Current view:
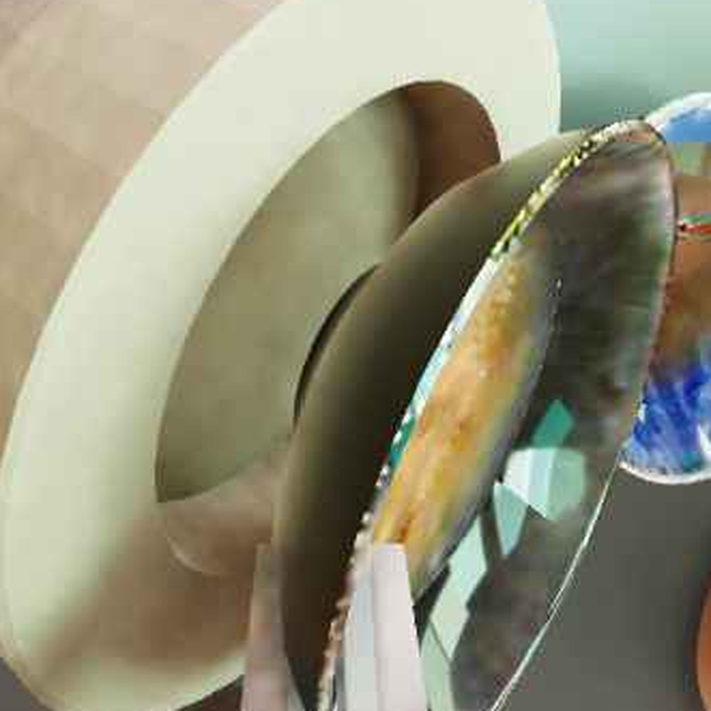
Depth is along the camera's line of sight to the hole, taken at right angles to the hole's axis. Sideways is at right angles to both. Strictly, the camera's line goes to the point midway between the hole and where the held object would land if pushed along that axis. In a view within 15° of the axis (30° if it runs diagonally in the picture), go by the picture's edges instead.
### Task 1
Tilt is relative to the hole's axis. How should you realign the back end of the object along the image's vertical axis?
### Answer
Tilt it down
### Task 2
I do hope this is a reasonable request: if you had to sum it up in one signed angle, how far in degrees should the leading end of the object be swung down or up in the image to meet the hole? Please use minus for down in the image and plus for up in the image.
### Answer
+3°
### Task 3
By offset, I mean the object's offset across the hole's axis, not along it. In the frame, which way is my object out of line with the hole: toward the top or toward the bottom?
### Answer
bottom
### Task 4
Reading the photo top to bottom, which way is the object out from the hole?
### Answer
Toward the bottom
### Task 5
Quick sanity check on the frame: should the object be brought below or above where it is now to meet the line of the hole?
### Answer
Above
